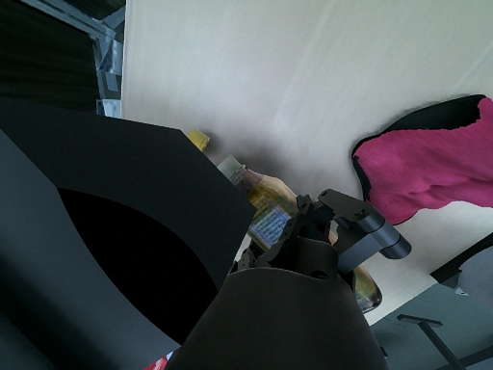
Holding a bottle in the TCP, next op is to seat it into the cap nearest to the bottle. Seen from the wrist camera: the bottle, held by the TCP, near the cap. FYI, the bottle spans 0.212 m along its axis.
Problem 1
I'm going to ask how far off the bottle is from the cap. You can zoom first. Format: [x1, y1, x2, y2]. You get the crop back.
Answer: [160, 130, 270, 240]
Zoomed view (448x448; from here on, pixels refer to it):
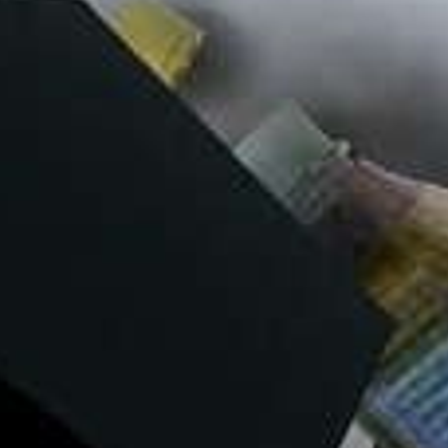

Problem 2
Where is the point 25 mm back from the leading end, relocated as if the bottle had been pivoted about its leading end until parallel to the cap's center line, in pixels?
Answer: (334, 180)

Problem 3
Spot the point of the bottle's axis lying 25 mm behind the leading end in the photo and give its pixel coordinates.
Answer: (322, 198)

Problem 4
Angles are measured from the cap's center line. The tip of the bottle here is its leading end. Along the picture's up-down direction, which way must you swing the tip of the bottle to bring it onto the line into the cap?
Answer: Downward

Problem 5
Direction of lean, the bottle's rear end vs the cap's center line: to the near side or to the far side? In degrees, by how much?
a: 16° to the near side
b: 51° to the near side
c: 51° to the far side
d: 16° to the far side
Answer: a

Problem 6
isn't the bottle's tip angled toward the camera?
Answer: no

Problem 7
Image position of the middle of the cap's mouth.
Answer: (176, 78)

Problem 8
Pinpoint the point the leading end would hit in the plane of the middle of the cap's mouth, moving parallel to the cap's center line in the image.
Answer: (171, 81)

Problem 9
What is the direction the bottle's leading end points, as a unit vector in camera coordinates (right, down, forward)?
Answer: [-0.70, -0.71, -0.01]

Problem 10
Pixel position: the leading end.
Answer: (259, 134)

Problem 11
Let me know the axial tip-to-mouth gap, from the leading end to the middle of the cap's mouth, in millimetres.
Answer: 27 mm
